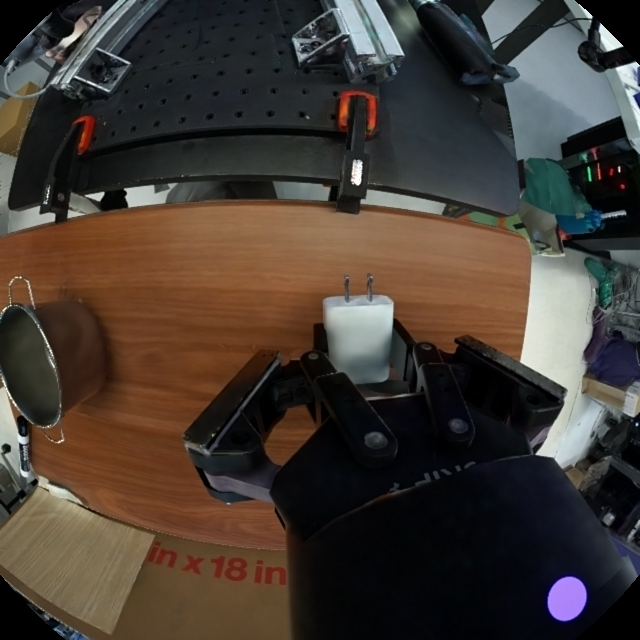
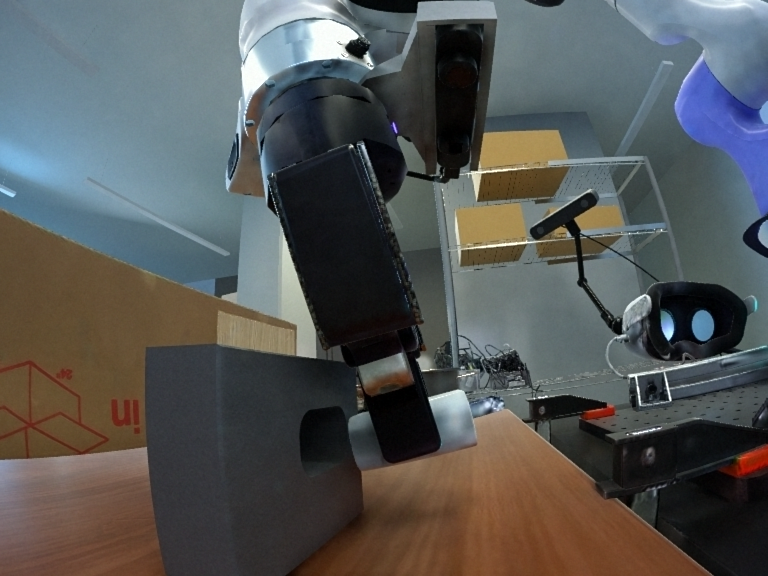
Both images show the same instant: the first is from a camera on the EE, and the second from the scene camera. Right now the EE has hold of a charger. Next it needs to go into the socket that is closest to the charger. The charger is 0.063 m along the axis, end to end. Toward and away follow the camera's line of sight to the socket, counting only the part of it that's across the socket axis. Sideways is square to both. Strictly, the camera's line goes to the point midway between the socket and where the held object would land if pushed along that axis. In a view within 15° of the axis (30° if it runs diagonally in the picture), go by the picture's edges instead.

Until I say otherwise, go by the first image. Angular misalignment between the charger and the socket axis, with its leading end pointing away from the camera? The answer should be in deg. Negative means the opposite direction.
13
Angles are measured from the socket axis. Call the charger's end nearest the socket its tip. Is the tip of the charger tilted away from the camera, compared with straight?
Yes
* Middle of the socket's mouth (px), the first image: (394, 386)
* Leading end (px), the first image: (357, 374)
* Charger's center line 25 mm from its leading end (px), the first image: (357, 337)
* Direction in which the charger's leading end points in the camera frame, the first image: [0.04, 0.94, 0.33]
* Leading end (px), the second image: (360, 440)
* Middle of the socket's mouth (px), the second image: (326, 439)
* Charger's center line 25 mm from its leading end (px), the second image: (417, 428)
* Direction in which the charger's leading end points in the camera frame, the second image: [-0.97, 0.25, 0.06]
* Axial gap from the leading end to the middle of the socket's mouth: 4.4 mm
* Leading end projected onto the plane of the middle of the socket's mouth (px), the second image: (351, 440)
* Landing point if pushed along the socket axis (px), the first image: (356, 381)
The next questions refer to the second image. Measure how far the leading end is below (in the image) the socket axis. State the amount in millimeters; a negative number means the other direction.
0.3
